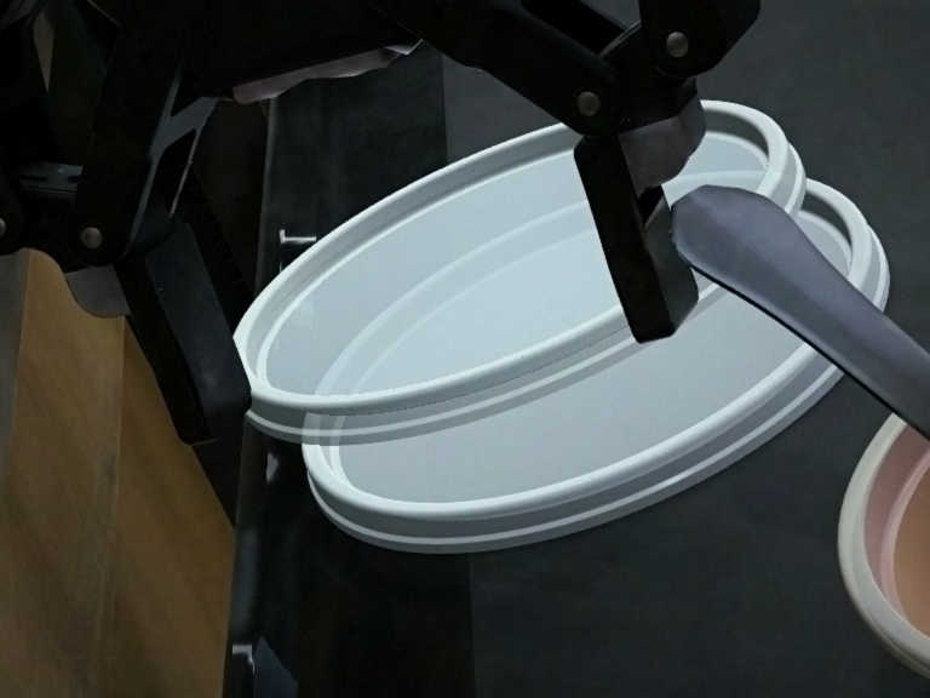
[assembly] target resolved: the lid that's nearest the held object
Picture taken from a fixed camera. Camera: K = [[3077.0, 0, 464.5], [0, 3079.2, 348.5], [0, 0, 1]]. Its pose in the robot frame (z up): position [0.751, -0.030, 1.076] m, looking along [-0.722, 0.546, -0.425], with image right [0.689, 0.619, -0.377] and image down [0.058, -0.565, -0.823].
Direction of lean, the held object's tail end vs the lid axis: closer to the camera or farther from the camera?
farther

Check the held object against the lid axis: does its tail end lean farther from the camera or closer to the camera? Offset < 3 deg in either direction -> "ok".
farther

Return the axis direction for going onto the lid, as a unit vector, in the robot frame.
[0.00, 0.00, -1.00]

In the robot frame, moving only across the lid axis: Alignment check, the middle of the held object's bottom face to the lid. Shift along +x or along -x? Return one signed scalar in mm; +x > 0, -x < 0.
16.5

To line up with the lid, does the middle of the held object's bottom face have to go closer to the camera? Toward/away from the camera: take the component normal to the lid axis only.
yes

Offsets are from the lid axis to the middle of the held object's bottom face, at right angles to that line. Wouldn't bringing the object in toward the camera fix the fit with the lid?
Yes

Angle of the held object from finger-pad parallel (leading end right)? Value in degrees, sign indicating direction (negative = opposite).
1.0

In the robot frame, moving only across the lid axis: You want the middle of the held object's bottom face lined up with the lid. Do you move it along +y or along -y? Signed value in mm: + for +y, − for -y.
-4.3

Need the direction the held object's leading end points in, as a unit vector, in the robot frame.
[0.04, -0.05, -1.00]

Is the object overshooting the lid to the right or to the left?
left

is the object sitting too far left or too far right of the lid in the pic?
too far left

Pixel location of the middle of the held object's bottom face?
(517, 279)

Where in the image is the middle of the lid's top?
(579, 330)

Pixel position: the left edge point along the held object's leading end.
(238, 400)

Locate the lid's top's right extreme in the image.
(860, 206)

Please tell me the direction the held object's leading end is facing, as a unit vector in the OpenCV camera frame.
[0.38, 0.85, 0.37]

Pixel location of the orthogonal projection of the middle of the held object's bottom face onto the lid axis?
(563, 295)

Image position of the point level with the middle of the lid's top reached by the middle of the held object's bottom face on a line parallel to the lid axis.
(532, 313)

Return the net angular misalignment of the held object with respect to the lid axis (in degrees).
3.6 deg
